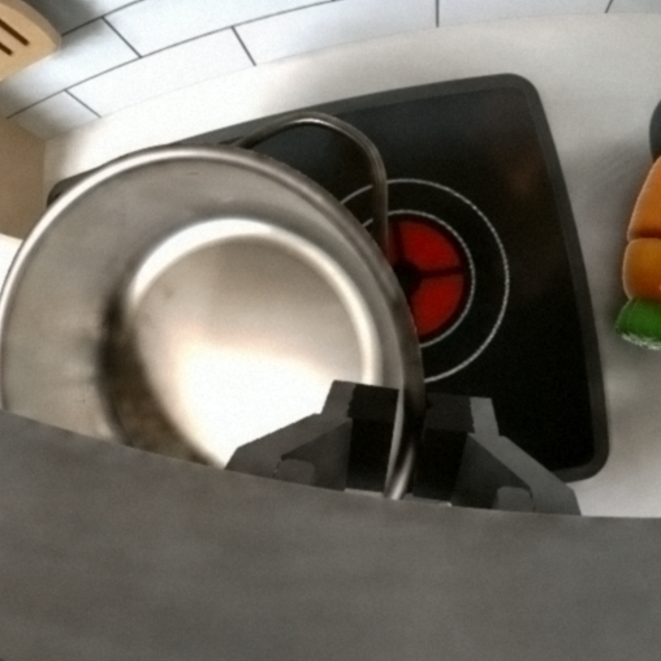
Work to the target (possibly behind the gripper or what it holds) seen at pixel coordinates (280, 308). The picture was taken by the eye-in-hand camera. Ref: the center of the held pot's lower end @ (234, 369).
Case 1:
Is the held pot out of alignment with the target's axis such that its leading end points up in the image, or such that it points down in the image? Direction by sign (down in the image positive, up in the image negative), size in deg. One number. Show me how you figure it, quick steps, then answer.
Leading end at (234, 369)
50 mm back along its center line: (164, 393)
If it were straight, that would be at (159, 374)
The difference has a component of 18.3 px down in the image
At about 4.13 px/mm, that's 18.3 / 4.13 = 4.4 mm
Its back end leans asin(4.4 / 50) = 5° that way, so its leading end points up in the image
Final answer: -5
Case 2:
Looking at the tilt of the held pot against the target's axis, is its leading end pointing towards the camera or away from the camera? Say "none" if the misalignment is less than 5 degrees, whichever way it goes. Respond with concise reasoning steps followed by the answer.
Leading end at (234, 369)
50 mm back along its center line: (164, 393)
If it were straight, that would be at (159, 374)
The difference has a component of 6.4 px towards the camera
At about 3.62 px/mm, that's 6.4 / 3.62 = 1.8 mm
Its back end leans asin(1.8 / 50) = 2° that way, so its leading end points away from the camera
Final answer: none
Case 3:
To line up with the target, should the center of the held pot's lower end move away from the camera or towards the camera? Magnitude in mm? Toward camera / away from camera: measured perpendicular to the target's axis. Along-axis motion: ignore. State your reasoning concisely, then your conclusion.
Leading end at (234, 369), target at (280, 308)
Gap along the axis ≈ 57.4 mm
Pushed straight on, it lands at (281, 366)
Its miss has a component of 9.9 px towards the camera
Scale that way ≈ 2.16 px/mm
Offset = 9.9 / 2.16 = 4.6 mm
Final answer: 4.6 mm away
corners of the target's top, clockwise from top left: (52, 194), (522, 84), (596, 463), (76, 504)
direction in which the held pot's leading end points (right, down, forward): [0.19, -0.01, 0.98]
